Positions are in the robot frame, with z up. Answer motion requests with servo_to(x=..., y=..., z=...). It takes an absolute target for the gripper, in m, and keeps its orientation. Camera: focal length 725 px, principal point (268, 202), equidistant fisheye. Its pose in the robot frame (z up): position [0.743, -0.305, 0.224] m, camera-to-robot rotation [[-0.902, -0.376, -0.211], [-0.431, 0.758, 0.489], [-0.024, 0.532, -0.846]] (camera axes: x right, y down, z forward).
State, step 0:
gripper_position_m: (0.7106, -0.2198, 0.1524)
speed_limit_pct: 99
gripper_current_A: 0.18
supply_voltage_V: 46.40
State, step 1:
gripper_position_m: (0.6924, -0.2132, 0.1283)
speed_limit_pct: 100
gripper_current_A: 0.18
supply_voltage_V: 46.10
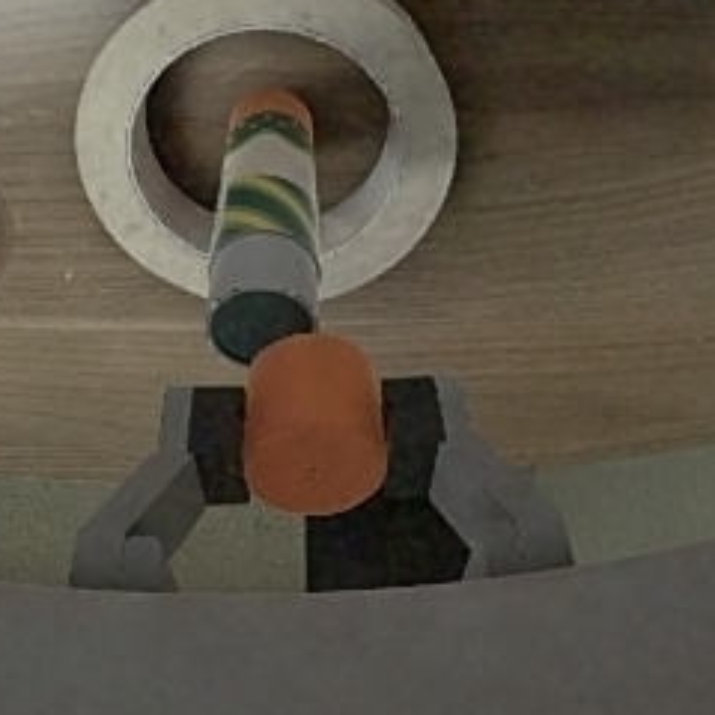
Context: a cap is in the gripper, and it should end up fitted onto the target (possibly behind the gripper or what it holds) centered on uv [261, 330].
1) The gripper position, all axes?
(0.6924, -0.2132, 0.1283)
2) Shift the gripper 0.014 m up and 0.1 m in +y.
servo_to(x=0.6924, y=-0.1132, z=0.1423)
